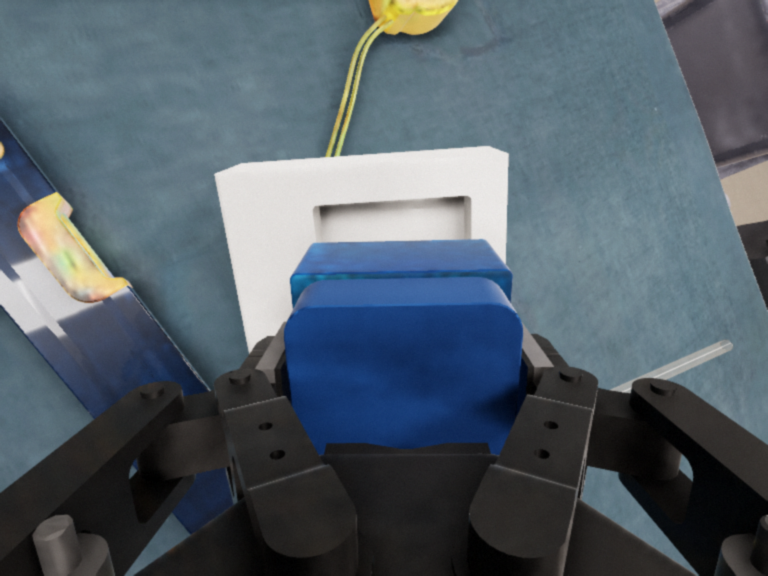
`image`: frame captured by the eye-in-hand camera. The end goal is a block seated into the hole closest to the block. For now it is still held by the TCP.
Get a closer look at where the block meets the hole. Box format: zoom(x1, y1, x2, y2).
zoom(200, 150, 610, 560)
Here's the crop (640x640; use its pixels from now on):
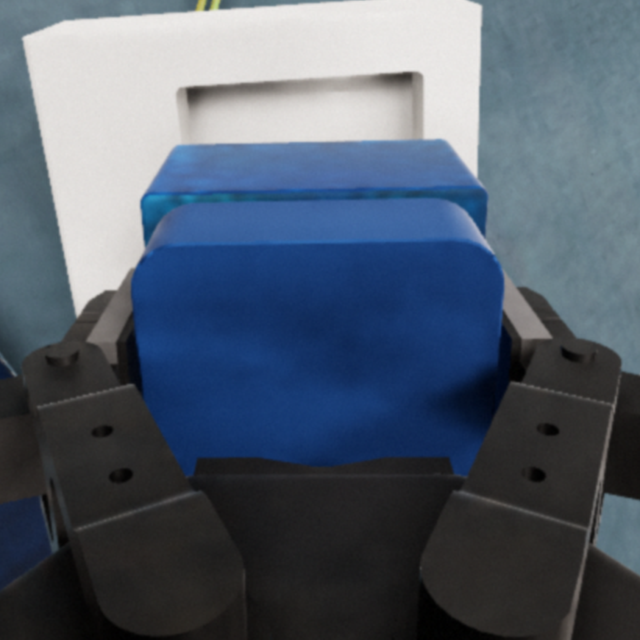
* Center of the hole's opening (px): (305, 196)
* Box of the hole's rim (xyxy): [174, 70, 424, 307]
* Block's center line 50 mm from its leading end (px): (317, 389)
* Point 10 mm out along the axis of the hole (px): (306, 209)
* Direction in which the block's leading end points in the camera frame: [0.01, -0.34, 0.94]
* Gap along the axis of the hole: 28.1 mm
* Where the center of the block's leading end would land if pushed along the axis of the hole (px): (308, 226)
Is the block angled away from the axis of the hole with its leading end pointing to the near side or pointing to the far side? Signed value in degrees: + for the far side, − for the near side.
+1
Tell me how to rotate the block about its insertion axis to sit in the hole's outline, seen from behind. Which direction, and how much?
Counterclockwise, 2 degrees
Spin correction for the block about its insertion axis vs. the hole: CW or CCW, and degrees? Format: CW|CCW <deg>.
CCW 2
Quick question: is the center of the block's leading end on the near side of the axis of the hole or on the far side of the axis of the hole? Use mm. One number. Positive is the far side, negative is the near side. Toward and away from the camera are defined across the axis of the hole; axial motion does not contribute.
+8.6
